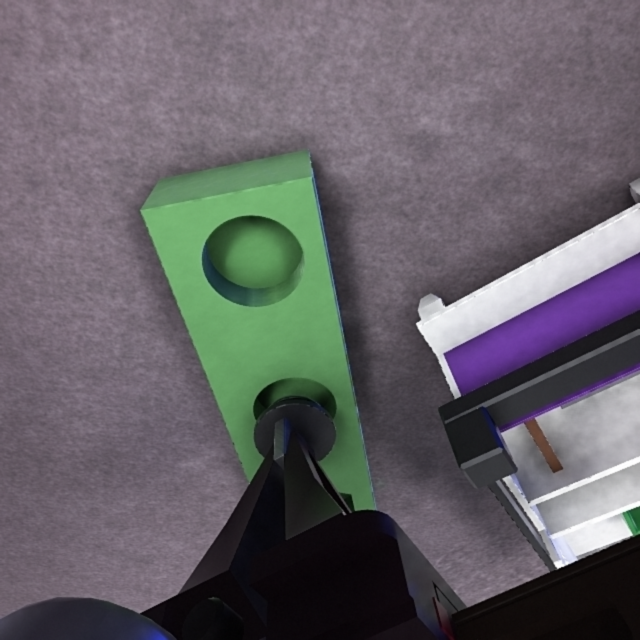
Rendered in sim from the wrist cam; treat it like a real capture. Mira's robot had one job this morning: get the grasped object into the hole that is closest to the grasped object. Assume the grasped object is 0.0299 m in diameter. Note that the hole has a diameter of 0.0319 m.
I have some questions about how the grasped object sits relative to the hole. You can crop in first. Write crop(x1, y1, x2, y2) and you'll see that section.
crop(240, 330, 400, 490)
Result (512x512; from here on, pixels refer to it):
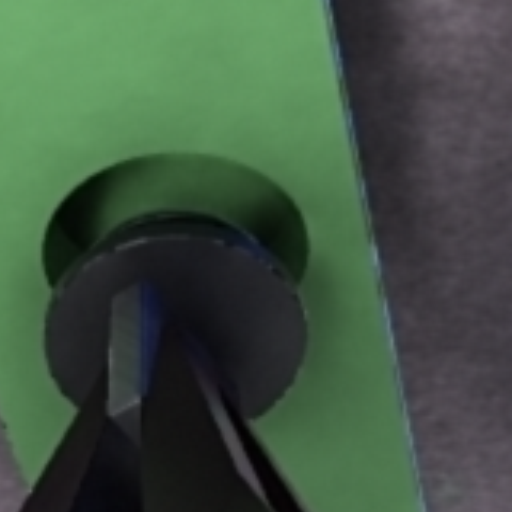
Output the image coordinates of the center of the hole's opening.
x=176, y=254
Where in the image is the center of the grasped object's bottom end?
x=175, y=277
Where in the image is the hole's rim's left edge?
x=42, y=259
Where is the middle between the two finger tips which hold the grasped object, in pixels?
x=177, y=376
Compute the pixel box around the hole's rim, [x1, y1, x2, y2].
[42, 152, 308, 348]
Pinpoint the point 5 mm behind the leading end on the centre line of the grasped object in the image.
x=175, y=304
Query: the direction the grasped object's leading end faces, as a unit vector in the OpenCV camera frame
[-0.05, -0.46, 0.89]
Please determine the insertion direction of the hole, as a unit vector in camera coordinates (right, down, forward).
[-0.06, -0.55, 0.83]
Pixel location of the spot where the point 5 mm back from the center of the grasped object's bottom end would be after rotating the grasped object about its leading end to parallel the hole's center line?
x=175, y=307
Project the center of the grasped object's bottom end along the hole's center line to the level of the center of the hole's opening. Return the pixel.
x=175, y=270
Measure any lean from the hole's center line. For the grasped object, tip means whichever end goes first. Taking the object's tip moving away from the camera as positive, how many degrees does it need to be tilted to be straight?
-6°
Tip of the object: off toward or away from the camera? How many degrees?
Away, 6°
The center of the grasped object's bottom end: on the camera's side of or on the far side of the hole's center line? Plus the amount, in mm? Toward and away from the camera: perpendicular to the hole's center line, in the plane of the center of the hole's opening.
2.6 mm to the far side
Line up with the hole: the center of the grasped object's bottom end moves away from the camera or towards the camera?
Towards
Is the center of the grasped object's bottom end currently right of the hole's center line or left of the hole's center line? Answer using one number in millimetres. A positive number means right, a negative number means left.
-0.2
